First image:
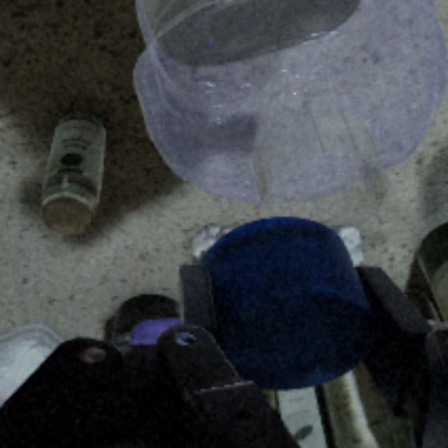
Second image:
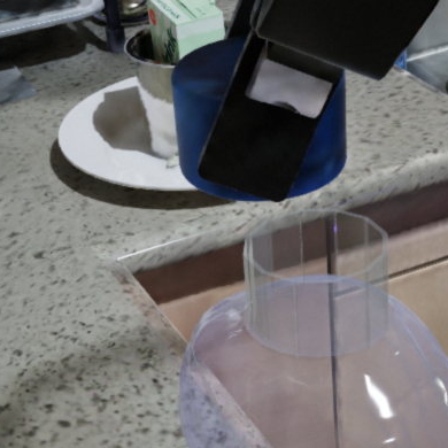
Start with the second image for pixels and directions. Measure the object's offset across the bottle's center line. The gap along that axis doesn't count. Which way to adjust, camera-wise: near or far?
Near.

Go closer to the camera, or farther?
Closer.

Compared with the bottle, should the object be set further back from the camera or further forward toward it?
Further forward

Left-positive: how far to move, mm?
-11.9 mm

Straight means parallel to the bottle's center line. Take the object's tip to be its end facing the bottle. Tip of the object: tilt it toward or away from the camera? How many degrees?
Toward, 1.5°

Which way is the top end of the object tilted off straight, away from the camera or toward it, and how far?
Toward the camera, 1.5 degrees
